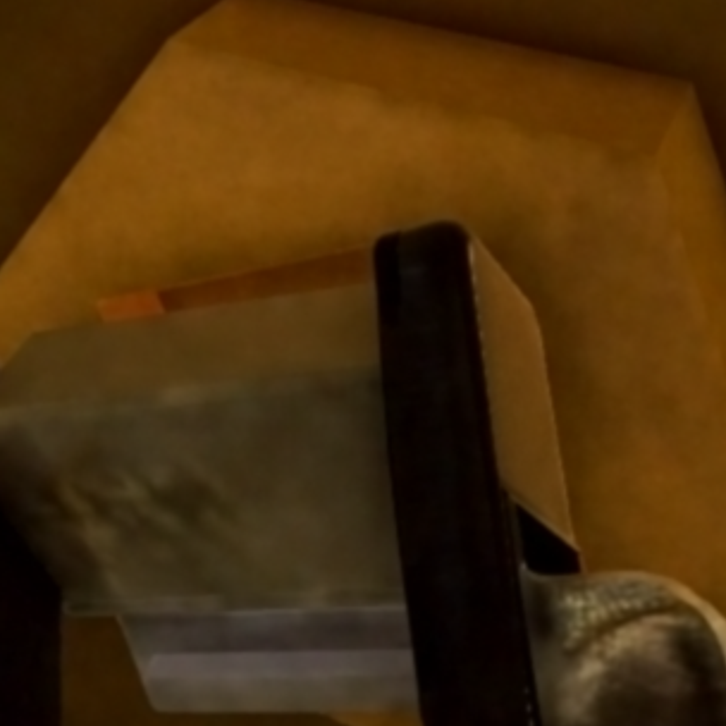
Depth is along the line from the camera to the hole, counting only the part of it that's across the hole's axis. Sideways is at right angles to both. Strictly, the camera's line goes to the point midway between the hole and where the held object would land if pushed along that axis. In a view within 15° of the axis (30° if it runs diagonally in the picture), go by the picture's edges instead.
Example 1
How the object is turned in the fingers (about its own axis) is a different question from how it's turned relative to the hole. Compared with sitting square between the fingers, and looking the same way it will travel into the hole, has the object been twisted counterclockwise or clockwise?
clockwise
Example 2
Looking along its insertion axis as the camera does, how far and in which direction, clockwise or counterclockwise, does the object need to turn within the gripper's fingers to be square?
It needs to turn 6° counterclockwise in the fingers.
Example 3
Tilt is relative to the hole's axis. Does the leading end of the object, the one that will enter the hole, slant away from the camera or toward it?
away
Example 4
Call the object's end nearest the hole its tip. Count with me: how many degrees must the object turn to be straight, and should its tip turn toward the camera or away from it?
5 degrees, toward the camera.
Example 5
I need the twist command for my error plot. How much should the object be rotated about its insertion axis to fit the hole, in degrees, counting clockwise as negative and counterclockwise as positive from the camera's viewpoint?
6°
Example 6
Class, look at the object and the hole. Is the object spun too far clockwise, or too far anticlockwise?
clockwise
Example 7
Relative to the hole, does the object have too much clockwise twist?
Yes.
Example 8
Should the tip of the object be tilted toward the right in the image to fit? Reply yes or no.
yes
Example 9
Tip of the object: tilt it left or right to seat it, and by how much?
Right by 6°
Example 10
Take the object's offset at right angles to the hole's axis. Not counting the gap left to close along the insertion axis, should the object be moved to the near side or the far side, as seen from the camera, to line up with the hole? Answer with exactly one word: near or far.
far
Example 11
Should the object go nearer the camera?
No
